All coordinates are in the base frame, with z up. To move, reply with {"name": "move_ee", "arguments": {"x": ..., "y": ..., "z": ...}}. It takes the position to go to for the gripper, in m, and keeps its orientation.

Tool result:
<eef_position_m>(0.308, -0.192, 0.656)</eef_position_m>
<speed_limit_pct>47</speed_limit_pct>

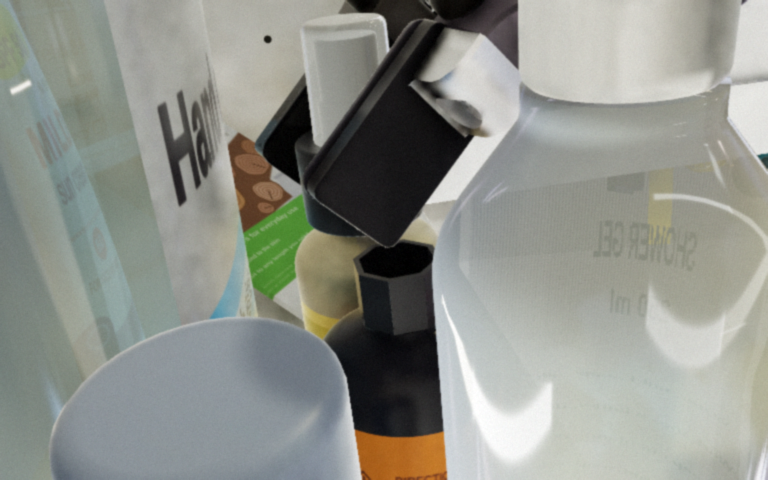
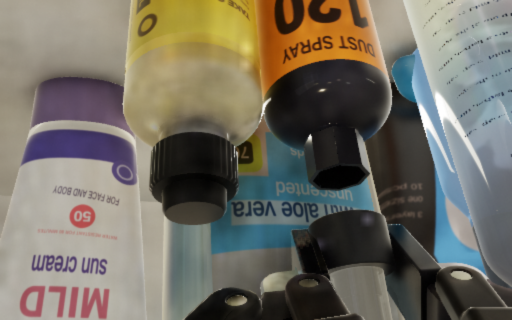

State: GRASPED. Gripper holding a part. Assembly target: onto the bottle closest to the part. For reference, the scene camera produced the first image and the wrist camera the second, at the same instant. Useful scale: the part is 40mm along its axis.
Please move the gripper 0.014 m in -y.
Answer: {"name": "move_ee", "arguments": {"x": 0.308, "y": -0.206, "z": 0.656}}
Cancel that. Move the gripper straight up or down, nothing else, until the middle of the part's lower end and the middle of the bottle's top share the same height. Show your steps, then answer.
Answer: Now at (0.308, -0.192, 0.656)
Move by (0.000, 0.000, -0.014)
x: 0.308 + 0.000 = 0.308
y: -0.192 + 0.000 = -0.192
z: 0.656 - 0.014 = 0.642
So: {"name": "move_ee", "arguments": {"x": 0.308, "y": -0.192, "z": 0.642}}
